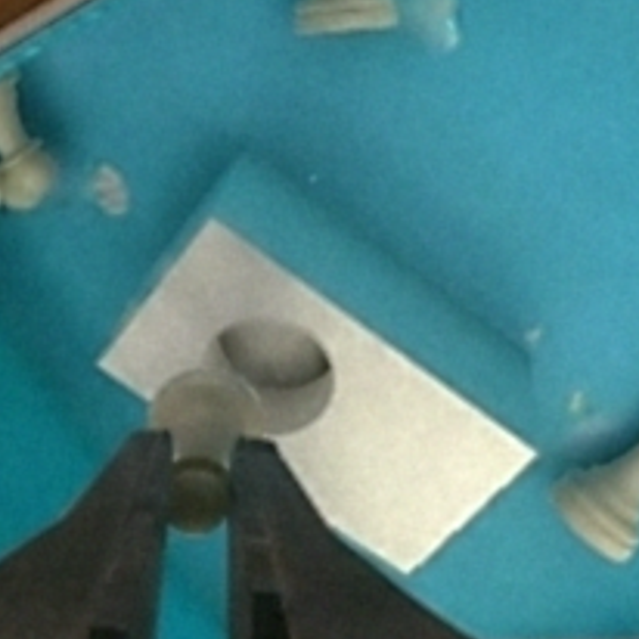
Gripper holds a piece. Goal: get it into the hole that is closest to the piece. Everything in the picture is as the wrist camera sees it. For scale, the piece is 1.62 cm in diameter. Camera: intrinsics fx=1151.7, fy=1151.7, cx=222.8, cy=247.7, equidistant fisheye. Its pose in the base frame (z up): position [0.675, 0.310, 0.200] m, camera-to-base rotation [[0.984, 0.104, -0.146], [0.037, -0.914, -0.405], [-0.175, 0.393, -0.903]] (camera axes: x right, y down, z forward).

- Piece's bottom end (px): (207, 415)
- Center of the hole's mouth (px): (266, 378)
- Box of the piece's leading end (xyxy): [150, 366, 265, 462]
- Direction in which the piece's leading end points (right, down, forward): [0.06, -0.42, 0.91]
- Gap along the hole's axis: 18.9 mm
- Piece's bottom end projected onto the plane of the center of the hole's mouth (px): (230, 352)

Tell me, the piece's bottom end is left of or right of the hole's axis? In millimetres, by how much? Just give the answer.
6.6 mm left

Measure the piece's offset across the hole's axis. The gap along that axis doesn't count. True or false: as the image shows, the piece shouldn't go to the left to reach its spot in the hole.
True

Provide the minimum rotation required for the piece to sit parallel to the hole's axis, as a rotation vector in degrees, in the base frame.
[-1, -6, 0]

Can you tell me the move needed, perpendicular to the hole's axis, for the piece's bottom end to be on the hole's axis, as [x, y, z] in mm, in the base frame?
[5.9, -3.9, 0.0]

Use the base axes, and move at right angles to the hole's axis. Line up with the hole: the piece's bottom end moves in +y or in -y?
-y

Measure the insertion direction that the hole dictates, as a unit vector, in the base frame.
[0.00, 0.00, -1.00]

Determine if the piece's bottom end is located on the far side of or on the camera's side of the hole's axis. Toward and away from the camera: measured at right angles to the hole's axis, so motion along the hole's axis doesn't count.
Camera's side

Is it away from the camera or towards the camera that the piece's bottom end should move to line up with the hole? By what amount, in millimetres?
2.5 mm away
